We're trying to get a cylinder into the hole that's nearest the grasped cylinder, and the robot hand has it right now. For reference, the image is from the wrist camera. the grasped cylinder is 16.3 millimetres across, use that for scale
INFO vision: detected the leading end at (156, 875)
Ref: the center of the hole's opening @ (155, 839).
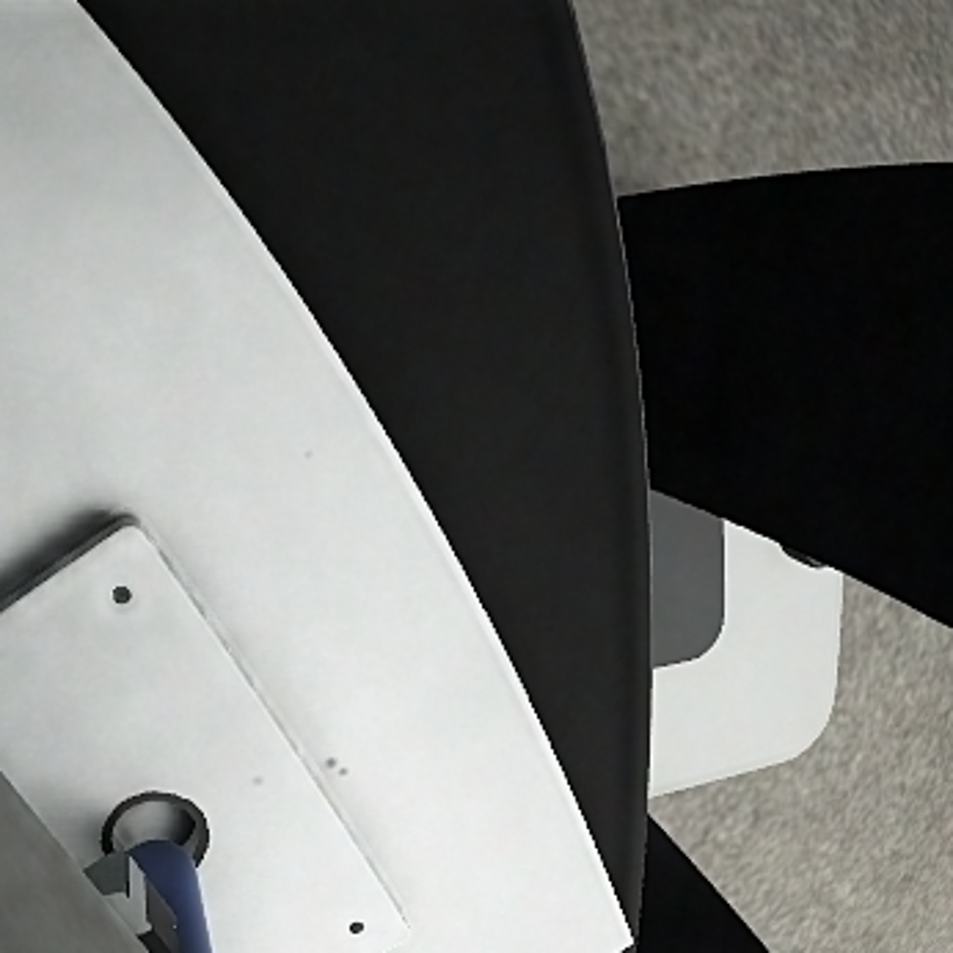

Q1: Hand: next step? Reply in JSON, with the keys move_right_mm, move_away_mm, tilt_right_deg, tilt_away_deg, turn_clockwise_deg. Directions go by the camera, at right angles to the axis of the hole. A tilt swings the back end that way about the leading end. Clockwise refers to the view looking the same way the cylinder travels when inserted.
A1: {"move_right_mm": 0.5, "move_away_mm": -4.7, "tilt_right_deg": -1, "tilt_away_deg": 5, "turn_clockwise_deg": 0}

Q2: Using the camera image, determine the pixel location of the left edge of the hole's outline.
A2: (111, 842)

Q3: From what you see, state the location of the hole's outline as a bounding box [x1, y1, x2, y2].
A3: [112, 800, 198, 875]

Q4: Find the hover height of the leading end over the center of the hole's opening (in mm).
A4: 6.1

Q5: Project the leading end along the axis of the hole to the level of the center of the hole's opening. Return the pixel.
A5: (154, 859)
